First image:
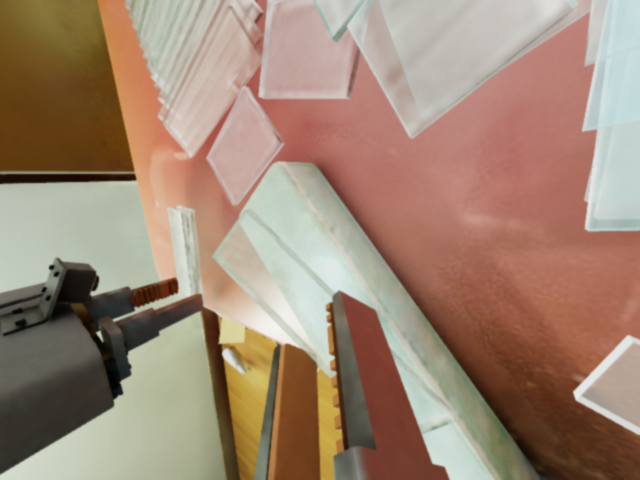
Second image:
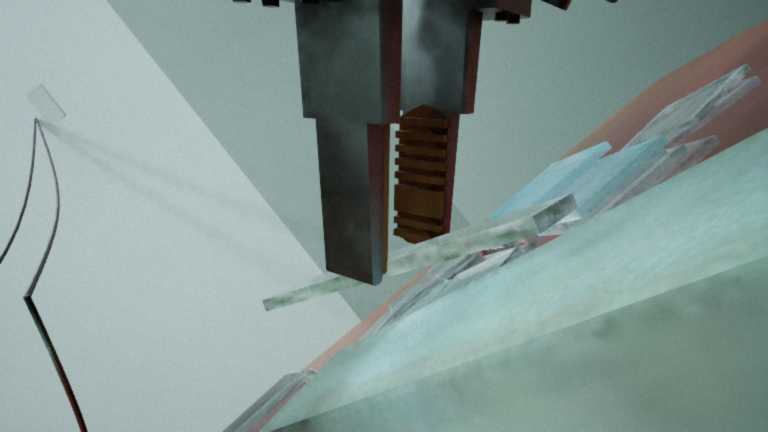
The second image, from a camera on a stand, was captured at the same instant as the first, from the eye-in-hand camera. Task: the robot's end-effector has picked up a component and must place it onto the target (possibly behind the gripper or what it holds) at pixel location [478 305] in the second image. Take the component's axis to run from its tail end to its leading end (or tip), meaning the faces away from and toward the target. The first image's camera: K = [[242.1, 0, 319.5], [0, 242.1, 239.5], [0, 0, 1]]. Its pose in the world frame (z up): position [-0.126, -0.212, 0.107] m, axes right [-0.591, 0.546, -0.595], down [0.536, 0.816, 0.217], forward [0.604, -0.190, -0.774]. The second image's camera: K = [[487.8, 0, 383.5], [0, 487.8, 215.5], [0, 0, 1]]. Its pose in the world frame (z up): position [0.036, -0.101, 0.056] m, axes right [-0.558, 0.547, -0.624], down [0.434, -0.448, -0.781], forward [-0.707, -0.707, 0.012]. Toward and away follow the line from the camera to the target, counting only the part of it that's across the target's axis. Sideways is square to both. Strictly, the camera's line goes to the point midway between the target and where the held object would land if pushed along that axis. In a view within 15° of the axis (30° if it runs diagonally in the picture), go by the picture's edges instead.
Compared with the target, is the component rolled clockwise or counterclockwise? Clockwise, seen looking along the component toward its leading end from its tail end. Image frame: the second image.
counterclockwise
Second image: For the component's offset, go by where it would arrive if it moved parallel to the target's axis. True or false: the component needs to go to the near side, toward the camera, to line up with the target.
True
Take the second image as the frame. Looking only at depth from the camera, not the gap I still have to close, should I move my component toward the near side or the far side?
Toward the near side.
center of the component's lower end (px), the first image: x=325, y=325
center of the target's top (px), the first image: x=364, y=367
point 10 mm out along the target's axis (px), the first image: x=352, y=383
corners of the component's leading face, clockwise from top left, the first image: x=250, y=208, x=452, y=410, x=396, y=435, x=218, y=253
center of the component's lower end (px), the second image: x=397, y=267
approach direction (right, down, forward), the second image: [0.62, 0.78, -0.01]
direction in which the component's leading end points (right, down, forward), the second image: [0.36, 0.93, -0.01]
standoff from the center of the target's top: 16.1 mm
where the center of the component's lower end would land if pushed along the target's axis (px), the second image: x=433, y=312
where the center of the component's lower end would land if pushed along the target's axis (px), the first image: x=347, y=306
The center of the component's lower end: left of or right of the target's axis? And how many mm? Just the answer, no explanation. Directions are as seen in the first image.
left, 20.9 mm
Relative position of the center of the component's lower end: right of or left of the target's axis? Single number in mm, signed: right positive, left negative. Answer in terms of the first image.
-20.9
